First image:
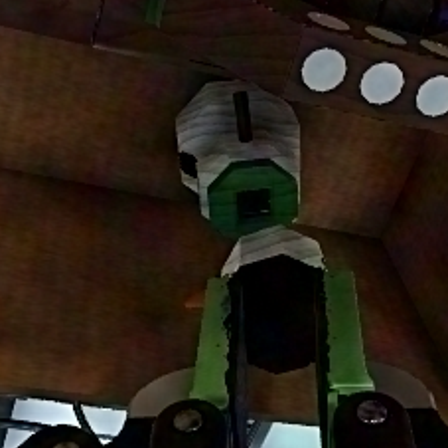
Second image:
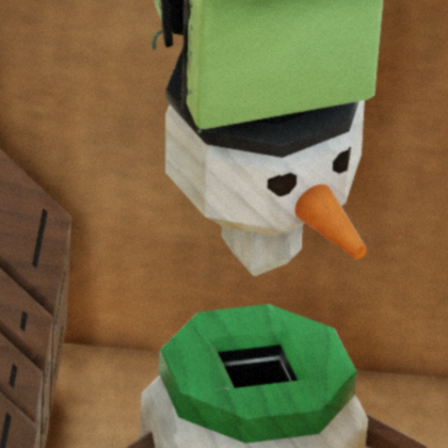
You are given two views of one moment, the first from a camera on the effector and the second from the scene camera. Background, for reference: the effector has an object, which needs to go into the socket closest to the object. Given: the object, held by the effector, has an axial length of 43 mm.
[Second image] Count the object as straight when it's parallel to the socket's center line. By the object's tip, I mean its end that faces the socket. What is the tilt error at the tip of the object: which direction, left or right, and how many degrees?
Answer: Right, 2°
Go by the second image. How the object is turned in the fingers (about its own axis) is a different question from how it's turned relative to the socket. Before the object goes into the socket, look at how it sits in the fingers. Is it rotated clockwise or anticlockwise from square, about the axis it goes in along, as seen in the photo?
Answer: It's rotated anticlockwise from square.
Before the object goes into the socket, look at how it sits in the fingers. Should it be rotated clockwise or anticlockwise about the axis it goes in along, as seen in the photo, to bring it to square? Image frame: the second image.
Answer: It should be rotated clockwise.
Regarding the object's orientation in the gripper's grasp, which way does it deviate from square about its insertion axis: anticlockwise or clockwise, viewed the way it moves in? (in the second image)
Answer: Anticlockwise
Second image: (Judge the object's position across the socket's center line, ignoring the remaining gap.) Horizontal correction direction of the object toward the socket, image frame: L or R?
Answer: R
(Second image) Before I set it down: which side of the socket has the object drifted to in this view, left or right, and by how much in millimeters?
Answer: Left, 1 millimeter
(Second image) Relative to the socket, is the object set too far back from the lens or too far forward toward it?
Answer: Too far back from the lens, 3 mm.
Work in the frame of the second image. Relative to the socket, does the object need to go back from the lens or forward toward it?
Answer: Forward toward the lens, 3 mm.
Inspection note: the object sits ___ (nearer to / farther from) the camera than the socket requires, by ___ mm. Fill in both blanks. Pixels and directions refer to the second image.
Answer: Farther from, 3 mm
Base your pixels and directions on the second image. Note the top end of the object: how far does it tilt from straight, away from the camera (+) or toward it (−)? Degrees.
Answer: -9°
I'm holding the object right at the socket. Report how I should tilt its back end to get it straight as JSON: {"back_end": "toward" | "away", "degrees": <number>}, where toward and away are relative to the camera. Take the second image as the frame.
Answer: {"back_end": "away", "degrees": 9}
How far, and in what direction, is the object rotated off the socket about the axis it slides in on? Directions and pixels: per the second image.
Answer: 16 degrees counterclockwise
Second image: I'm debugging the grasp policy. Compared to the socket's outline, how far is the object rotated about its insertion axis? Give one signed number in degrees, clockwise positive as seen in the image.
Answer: -16°
